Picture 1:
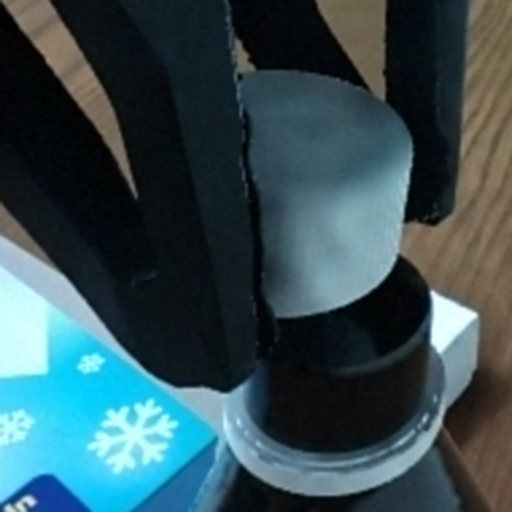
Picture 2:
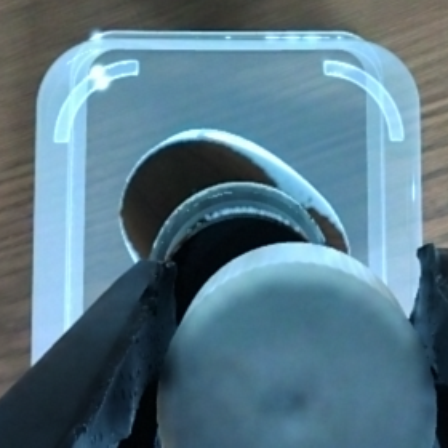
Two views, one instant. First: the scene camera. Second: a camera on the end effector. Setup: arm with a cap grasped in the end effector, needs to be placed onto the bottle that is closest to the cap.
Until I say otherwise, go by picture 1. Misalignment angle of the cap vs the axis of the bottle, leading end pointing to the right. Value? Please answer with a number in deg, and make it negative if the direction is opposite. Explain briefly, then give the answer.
Leading end at (275, 234)
10 mm back along its center line: (284, 165)
If it were straight, that would be at (275, 166)
The difference has a component of 9.4 px to the right
At about 8.56 px/mm, that's 9.4 / 8.56 = 1.1 mm
Its tail end leans asin(1.1 / 10) = 6° that way, so its leading end points to the left
Answer: -6
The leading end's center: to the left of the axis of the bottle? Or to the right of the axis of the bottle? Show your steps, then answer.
Leading end at (275, 234), bottle at (337, 298)
Gap along the axis ≈ 11.9 mm
Pushed straight on, it lands at (276, 309)
Its miss has a component of 60.8 px to the left
Scale that way ≈ 7.91 px/mm
Offset = 60.8 / 7.91 = 7.7 mm
Answer: left
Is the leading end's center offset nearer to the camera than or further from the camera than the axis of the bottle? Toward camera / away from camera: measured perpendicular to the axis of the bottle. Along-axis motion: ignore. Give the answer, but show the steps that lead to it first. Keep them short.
Picture 1: leading end at (275, 234), bottle at (337, 298)
Picture 2: leading end at (295, 366), bottle at (243, 302)
Let g be the gap along the axis, d the offset away from picture 1's camera, and s the offset to the right in picture 1
s ≈ -7.7 mm
In picture 1 it looks 7.8 mm out along the axis: 0.75 g + 0.66 d + 0.02 s = 7.8
In picture 2 it looks 5.8 mm across the axis (right is positive): -0.79 d - 0.61 s = 5.8
Solving: g = 11.8 mm, d = -1.4 mm
Answer: nearer
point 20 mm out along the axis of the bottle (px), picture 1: (339, 169)
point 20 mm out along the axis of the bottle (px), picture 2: (247, 351)
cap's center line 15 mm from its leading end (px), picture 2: (296, 408)
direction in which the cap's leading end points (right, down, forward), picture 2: [0.03, 0.11, 0.99]
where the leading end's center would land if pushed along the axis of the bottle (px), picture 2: (287, 335)
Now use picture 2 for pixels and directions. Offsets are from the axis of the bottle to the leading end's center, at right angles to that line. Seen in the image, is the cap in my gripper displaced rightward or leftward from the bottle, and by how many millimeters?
Rightward, 5.3 mm
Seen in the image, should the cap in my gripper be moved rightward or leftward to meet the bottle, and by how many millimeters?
Leftward, 5.3 mm
